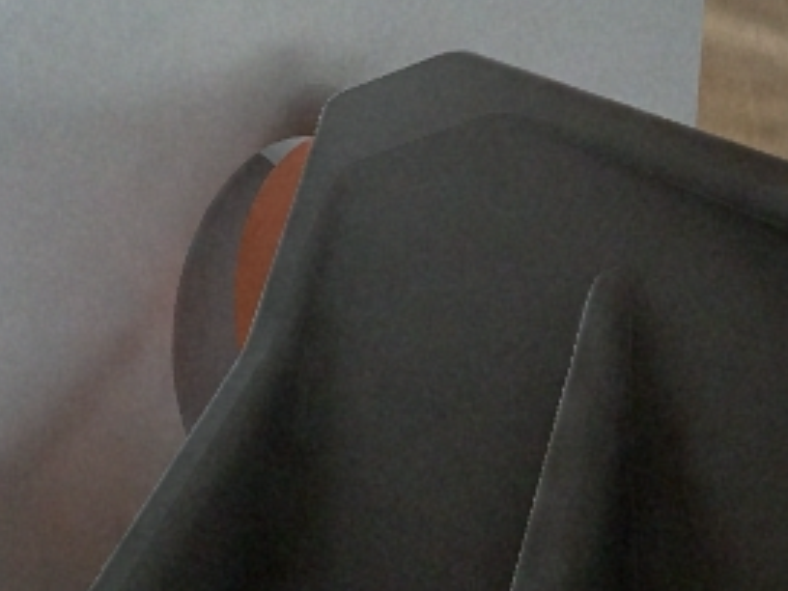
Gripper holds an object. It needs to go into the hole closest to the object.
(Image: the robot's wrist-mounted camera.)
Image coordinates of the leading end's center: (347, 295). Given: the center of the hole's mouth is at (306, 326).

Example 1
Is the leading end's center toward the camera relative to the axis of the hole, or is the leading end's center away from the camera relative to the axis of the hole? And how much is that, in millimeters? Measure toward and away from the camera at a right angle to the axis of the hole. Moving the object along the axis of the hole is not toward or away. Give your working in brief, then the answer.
Leading end at (347, 295), hole at (306, 326)
Gap along the axis ≈ 2.8 mm
Pushed straight in, it lands at (320, 293)
Its miss has a component of 10.8 px away from the camera
Scale that way ≈ 7.61 px/mm
Offset = 10.8 / 7.61 = 1.4 mm
=> 1.4 mm away

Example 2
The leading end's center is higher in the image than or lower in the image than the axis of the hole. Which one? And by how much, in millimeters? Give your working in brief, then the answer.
Leading end at (347, 295), hole at (306, 326)
Gap along the axis ≈ 2.8 mm
Pushed straight in, it lands at (320, 293)
Its miss has a component of 34.8 px up in the image
Scale that way ≈ 12.18 px/mm
Offset = 34.8 / 12.18 = 2.9 mm
=> 2.9 mm higher

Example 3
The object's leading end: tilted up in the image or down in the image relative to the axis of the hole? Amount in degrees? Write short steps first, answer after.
Leading end at (347, 295)
10 mm back along its center line: (448, 296)
If it were straight, that would be at (449, 304)
The difference has a component of 7.6 px up in the image
At about 12.91 px/mm, that's 7.6 / 12.91 = 0.6 mm
Its rear end leans asin(0.6 / 10) = 3° that way, so its leading end points down in the image
=> 3° down
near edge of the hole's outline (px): (173, 315)
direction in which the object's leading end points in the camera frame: [-0.80, 0.02, 0.60]
